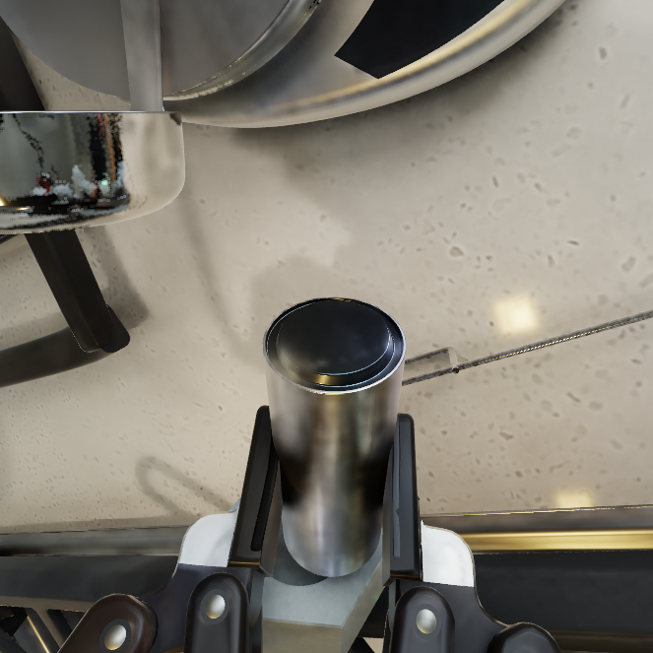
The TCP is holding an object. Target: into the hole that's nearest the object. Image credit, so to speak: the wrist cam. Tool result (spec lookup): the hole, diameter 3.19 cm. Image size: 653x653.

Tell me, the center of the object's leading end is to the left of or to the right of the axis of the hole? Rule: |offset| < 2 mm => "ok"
Right
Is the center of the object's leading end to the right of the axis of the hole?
Yes
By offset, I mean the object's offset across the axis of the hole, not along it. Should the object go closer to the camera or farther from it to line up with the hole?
Farther
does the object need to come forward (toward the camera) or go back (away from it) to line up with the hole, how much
back, 1 mm
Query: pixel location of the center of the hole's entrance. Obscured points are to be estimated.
(302, 532)
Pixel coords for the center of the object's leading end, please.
(332, 524)
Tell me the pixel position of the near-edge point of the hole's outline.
(302, 586)
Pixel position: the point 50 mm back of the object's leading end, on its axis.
(333, 423)
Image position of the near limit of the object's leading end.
(334, 577)
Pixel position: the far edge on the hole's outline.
(302, 487)
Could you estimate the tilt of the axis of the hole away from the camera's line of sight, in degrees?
27°
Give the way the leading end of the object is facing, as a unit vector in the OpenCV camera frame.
[-0.02, 0.80, 0.60]
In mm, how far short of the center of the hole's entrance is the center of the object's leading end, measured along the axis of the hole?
5 mm
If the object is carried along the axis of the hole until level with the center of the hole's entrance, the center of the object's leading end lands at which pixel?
(332, 533)
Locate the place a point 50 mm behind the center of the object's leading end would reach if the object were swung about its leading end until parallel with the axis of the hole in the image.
(333, 421)
